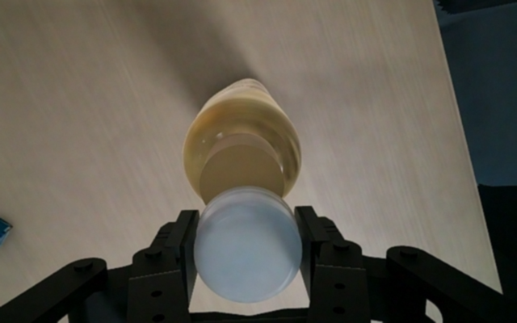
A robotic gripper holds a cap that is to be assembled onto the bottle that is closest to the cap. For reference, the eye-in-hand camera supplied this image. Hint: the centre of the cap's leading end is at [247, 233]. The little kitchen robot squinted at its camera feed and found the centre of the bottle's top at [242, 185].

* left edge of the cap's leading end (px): [197, 234]
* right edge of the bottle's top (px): [284, 185]
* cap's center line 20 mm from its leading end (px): [248, 255]
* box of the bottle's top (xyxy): [199, 144, 284, 224]
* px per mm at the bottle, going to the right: 2.4
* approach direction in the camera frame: [-0.04, -0.27, 0.96]
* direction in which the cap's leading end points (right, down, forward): [-0.05, -0.19, 0.98]
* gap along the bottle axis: 7.1 mm
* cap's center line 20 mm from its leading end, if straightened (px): [247, 259]
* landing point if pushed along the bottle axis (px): [247, 226]
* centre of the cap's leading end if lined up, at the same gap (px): [241, 191]
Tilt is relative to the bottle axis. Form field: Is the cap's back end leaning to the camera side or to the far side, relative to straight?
The back end leans 5° to the camera side.
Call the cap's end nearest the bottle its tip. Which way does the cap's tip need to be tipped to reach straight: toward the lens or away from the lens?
Toward the lens, by 5°.
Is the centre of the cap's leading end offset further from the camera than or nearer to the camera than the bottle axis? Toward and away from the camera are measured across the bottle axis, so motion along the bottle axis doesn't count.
further
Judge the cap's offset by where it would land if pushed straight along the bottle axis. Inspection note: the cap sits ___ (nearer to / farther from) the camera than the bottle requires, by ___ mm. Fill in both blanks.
Farther from, 18.4 mm
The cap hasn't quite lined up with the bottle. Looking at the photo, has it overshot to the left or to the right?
It has overshot to the right.
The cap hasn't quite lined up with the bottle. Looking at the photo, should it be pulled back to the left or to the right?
It should be pulled back to the left.
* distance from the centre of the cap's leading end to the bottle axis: 18.5 mm
